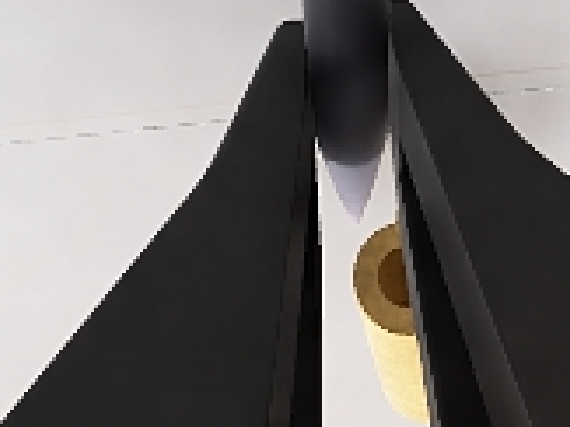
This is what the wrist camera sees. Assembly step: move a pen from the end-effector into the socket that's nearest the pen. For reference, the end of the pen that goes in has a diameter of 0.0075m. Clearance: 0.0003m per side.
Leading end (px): [355, 222]
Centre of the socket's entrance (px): [405, 276]
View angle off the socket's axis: 20.0°
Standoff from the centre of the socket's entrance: 14.8 mm
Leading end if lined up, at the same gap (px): [397, 234]
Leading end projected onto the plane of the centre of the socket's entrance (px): [366, 264]
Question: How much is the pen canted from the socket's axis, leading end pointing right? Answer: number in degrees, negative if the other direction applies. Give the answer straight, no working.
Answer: -5.5
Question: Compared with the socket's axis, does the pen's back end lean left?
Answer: No
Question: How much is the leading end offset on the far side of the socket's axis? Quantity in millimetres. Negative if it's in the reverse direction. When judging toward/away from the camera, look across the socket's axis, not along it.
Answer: 2.8
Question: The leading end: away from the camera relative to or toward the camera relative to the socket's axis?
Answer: Away
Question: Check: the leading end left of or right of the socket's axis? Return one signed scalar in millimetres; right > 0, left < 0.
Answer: -5.2
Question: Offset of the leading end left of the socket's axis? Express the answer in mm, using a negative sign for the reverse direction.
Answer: 5.2
